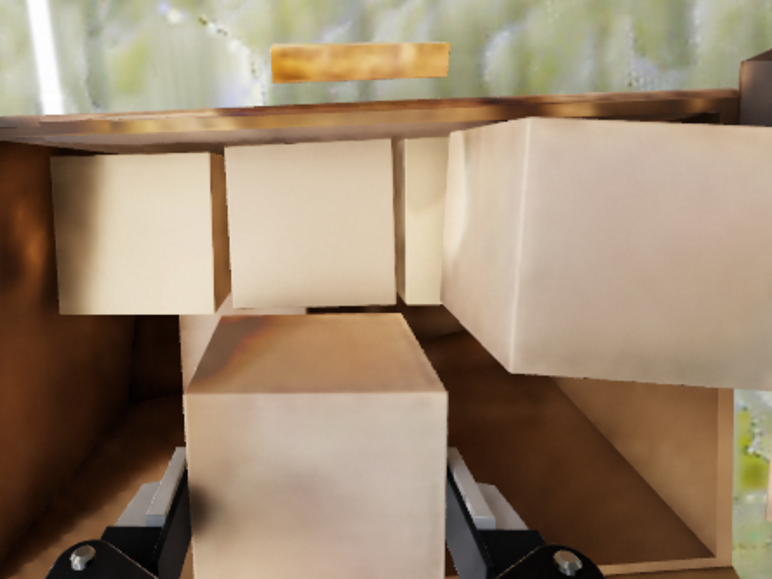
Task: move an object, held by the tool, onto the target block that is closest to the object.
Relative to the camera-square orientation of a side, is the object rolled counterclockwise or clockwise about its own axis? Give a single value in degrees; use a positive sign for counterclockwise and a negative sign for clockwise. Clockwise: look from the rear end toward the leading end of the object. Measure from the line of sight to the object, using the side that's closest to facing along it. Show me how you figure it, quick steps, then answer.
Across its leading end, its midline runs from (224, 394) to (401, 393)
Square to the camera, that would run from (224, 396) to (401, 392)
So it's rolled about 1° clockwise
Answer: -1
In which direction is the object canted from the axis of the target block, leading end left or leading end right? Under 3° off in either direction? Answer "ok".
ok
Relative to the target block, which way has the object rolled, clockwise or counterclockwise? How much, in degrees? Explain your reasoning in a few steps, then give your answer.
Across its leading end, its midline runs from (224, 394) to (401, 393)
Matched to the target block, that would run from (224, 395) to (401, 392)
So it's rolled about 1° clockwise
Answer: 1° clockwise
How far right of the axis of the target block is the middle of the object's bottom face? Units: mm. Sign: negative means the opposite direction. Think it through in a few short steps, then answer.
Leading end at (312, 394), target block at (243, 348)
Gap along the axis ≈ 50.4 mm
Pushed straight on, it lands at (312, 345)
Its miss has a component of 66.7 px right
Scale that way ≈ 2.25 px/mm
Offset = 66.7 / 2.25 = 29.6 mm
Answer: 29.6
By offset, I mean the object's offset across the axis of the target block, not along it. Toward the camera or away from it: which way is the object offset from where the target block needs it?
Toward
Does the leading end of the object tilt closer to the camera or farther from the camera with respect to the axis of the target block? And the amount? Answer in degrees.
3° closer
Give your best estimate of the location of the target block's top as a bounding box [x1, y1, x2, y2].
[176, 286, 310, 407]
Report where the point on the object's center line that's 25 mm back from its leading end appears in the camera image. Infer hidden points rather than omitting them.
(313, 435)
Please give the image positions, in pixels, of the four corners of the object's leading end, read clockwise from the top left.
(220, 314), (401, 312), (400, 471), (228, 471)
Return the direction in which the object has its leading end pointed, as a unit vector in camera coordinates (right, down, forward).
[0.04, -0.15, 0.99]
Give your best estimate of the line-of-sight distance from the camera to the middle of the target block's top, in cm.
23.3 cm
